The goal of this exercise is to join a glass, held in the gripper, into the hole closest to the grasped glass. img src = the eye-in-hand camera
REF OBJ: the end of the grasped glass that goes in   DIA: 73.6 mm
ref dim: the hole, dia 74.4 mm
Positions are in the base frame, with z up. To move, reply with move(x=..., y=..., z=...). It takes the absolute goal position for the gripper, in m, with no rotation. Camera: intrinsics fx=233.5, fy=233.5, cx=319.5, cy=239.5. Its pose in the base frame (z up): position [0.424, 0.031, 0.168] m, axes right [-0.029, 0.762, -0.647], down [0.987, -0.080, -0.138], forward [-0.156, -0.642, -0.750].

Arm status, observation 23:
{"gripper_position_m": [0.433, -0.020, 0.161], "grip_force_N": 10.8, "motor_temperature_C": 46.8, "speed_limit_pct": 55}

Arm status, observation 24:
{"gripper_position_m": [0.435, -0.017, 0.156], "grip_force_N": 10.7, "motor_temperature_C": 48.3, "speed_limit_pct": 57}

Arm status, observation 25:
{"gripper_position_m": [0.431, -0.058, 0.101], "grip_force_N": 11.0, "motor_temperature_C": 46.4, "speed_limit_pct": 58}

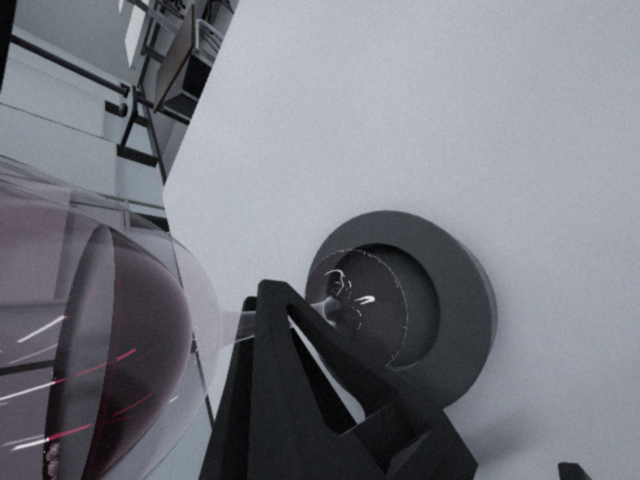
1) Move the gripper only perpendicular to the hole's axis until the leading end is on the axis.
move(x=0.427, y=-0.044, z=0.101)

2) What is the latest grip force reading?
11.0 N
